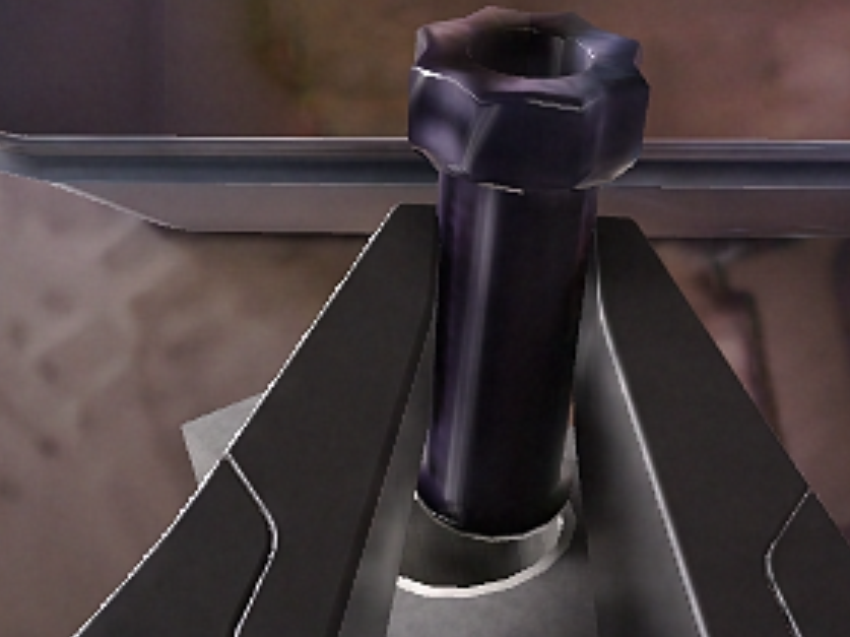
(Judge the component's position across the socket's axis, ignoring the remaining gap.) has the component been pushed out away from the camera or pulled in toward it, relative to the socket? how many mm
pushed out away from the camera, 2.5 mm

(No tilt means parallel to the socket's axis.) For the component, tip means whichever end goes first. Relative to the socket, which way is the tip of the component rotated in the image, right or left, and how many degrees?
Left, 11 degrees

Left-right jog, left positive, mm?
2.8 mm

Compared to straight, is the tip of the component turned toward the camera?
No
